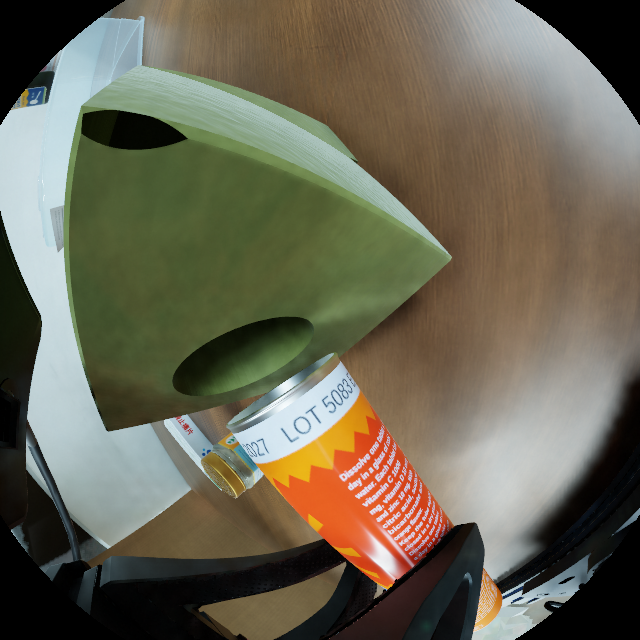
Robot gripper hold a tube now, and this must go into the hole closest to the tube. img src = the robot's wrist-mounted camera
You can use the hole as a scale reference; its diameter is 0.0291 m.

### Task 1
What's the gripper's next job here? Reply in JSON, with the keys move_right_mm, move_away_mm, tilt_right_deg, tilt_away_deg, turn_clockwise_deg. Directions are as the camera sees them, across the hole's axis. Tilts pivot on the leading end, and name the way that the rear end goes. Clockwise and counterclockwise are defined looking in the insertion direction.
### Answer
{"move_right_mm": -4.0, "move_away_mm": -7.3, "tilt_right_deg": -8, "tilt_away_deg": -15, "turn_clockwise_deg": 0}
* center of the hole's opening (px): (246, 362)
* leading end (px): (280, 388)
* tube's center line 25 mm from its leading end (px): (344, 474)
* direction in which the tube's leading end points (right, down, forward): [-0.56, -0.83, 0.06]
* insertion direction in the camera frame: [-0.48, -0.80, 0.36]
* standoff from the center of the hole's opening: 5.7 mm
